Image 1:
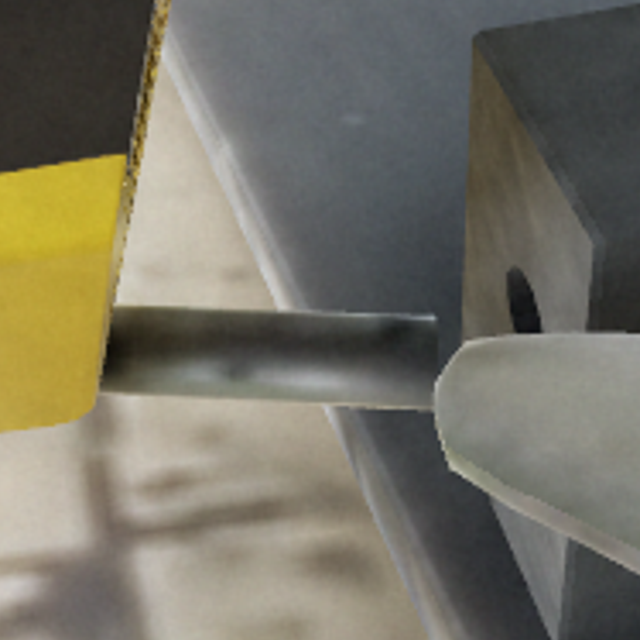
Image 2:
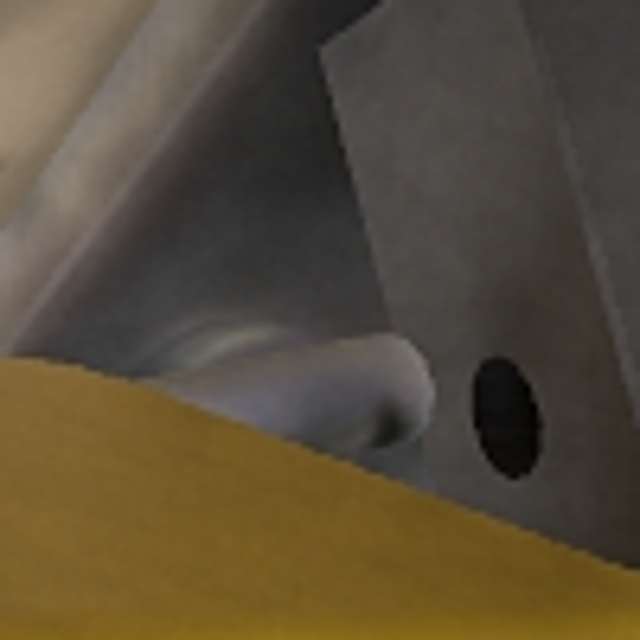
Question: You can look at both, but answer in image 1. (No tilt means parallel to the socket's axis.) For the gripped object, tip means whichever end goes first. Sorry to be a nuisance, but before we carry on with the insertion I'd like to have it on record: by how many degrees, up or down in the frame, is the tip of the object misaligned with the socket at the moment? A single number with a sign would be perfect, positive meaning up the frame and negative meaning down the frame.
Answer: -12°
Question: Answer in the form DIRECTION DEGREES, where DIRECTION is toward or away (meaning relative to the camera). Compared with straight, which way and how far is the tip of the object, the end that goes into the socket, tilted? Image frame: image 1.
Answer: toward 9
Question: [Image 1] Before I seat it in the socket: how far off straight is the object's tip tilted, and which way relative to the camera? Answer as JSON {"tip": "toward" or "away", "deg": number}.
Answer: {"tip": "toward", "deg": 9}
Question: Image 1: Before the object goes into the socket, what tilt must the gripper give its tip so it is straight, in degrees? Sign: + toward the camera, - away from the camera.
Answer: -9°
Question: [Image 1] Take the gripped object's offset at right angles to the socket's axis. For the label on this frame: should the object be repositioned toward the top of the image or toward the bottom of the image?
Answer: Top
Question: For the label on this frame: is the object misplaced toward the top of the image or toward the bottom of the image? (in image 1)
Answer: Bottom
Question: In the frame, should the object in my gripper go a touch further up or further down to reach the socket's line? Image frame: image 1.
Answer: up
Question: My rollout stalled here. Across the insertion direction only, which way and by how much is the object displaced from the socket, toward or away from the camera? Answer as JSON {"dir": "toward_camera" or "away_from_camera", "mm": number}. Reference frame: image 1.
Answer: {"dir": "away_from_camera", "mm": 2}
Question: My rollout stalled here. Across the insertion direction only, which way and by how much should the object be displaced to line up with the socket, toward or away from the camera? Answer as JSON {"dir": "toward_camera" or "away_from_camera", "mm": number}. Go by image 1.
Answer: {"dir": "toward_camera", "mm": 2}
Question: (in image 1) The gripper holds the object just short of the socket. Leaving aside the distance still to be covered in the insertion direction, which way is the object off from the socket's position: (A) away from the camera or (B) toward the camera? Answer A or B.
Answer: A
